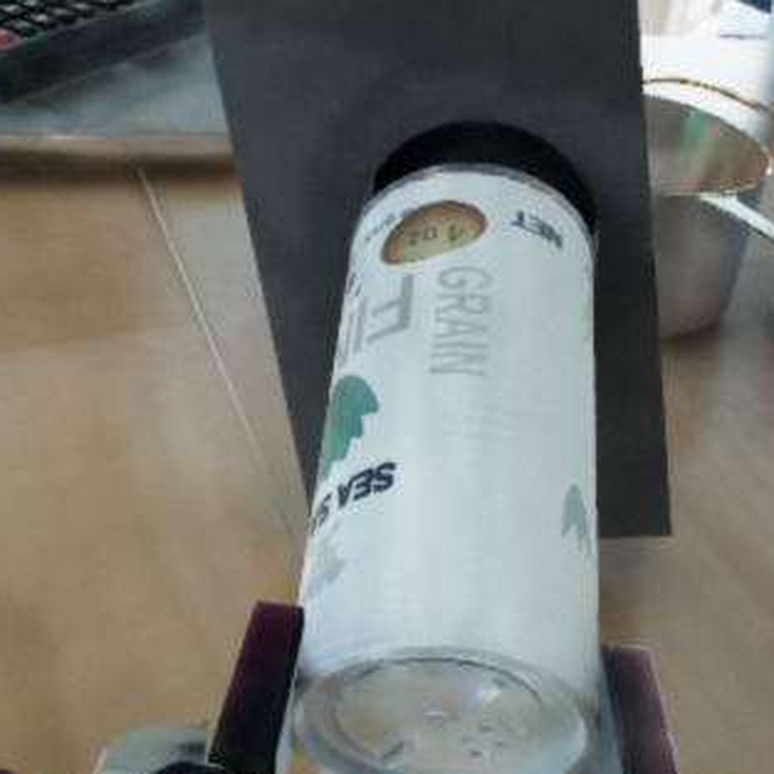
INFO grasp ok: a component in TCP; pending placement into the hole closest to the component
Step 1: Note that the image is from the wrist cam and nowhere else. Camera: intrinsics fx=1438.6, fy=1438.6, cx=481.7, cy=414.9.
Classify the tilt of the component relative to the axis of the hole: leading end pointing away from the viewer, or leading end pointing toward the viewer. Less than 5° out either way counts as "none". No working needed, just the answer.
toward

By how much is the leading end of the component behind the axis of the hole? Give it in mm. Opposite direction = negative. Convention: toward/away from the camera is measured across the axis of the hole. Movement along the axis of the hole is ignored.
-1

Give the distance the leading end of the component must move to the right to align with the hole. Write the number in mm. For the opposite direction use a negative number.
0

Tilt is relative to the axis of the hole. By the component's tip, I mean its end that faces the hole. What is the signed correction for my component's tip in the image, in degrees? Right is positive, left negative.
5°

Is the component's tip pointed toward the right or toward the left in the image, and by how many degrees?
Toward the left, 5°

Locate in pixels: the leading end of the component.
[472, 258]

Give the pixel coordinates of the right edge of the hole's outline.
[595, 260]

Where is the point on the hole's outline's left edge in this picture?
[361, 212]

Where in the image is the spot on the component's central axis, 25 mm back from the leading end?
[465, 364]

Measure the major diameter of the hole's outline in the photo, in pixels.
239

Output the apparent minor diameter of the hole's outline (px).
220

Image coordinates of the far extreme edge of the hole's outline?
[457, 340]

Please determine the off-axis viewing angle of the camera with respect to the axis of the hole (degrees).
24

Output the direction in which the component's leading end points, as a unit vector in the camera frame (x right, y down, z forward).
[0.04, -0.74, 0.67]

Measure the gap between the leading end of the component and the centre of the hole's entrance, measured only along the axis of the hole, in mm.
11

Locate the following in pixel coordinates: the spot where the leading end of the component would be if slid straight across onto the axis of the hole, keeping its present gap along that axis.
[473, 261]

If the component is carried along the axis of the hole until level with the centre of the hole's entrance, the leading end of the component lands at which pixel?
[477, 232]
